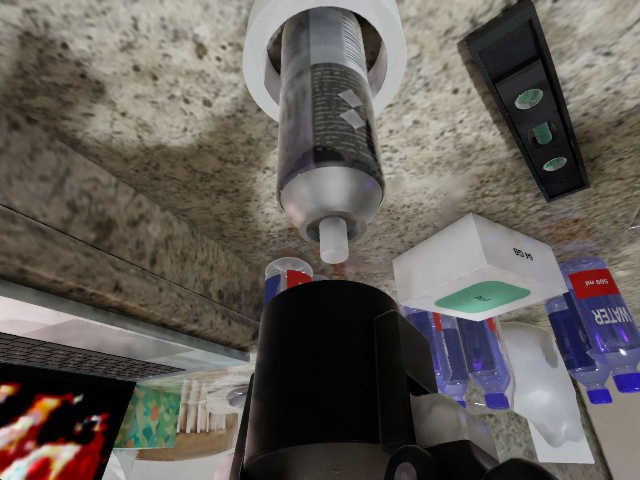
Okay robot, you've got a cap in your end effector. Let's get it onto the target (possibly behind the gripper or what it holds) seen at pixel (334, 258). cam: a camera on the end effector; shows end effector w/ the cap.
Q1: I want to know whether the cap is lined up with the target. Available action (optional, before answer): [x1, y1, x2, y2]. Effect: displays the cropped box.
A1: [160, 180, 460, 480]
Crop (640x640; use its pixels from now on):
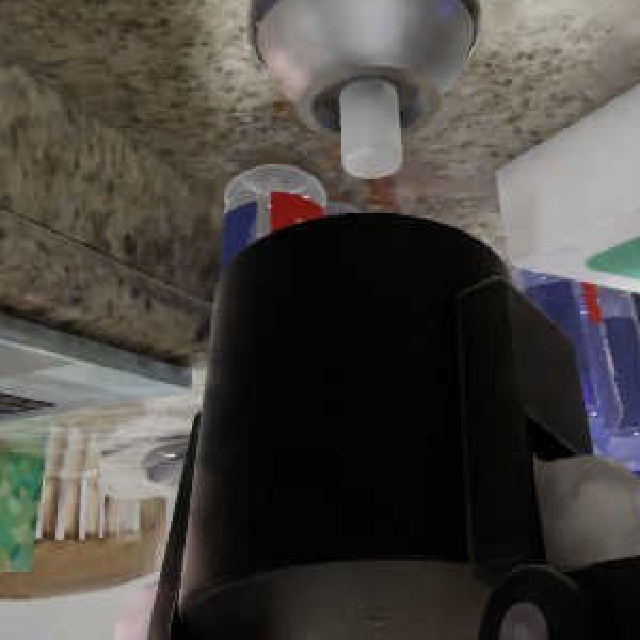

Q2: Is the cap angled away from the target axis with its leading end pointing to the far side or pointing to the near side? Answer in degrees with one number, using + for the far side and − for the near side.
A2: +15

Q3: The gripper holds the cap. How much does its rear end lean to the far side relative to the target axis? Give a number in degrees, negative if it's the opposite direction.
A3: -15

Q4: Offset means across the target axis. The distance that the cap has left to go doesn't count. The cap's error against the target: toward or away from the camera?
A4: Toward

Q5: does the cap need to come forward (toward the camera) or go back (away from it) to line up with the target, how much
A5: back, 4.6 mm
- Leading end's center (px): x=364, y=304
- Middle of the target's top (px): x=372, y=167
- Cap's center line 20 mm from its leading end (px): x=368, y=416
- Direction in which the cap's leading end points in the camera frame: [-0.01, -0.70, 0.71]
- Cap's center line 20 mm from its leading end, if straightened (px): x=370, y=426
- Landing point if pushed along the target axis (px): x=357, y=157
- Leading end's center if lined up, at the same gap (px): x=381, y=311
